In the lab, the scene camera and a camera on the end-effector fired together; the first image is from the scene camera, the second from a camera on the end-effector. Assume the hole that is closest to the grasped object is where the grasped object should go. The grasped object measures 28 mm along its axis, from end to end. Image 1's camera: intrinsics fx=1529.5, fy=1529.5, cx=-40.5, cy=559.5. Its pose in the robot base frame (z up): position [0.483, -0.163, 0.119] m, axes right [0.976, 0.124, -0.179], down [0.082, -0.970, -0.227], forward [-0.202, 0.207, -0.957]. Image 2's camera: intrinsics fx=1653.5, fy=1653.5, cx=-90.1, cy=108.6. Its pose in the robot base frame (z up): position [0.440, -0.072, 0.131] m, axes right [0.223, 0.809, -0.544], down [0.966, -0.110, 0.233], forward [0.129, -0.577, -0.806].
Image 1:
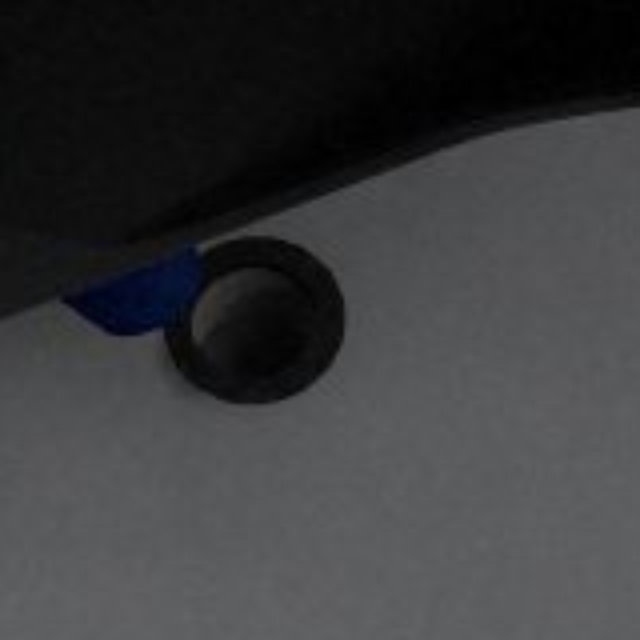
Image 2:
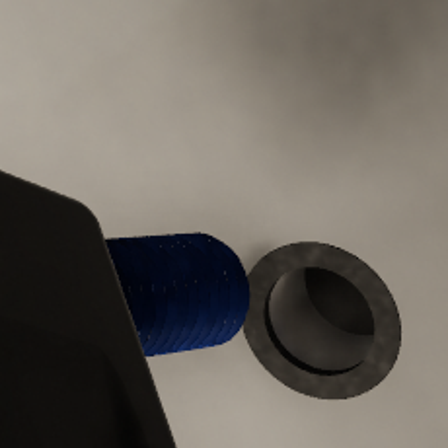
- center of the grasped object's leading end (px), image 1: (139, 277)
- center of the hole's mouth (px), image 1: (253, 319)
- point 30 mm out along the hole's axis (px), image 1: (256, 103)
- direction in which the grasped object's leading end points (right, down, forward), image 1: [0.45, 0.12, 0.89]
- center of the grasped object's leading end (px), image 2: (200, 290)
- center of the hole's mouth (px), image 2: (318, 321)
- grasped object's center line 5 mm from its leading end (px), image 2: (161, 294)
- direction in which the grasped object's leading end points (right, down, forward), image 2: [0.68, 0.02, 0.74]
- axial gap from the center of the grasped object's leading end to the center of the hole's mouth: 12.9 mm
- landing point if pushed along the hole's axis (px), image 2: (267, 236)
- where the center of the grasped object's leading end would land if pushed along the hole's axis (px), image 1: (151, 349)
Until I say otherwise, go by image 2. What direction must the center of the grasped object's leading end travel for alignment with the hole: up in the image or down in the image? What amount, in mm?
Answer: down, 6.0 mm
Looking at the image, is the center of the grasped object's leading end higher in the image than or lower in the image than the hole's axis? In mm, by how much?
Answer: higher, 6.0 mm
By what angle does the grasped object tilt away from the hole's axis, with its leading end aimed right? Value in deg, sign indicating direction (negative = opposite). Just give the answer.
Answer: 10.7
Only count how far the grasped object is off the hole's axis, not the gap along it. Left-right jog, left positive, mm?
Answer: -4.5 mm
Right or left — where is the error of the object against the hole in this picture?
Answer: Left
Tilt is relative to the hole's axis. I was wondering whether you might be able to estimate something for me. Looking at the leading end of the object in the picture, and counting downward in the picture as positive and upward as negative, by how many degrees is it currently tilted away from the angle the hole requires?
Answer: +13.0°
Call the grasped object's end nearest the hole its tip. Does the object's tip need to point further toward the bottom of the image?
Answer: No
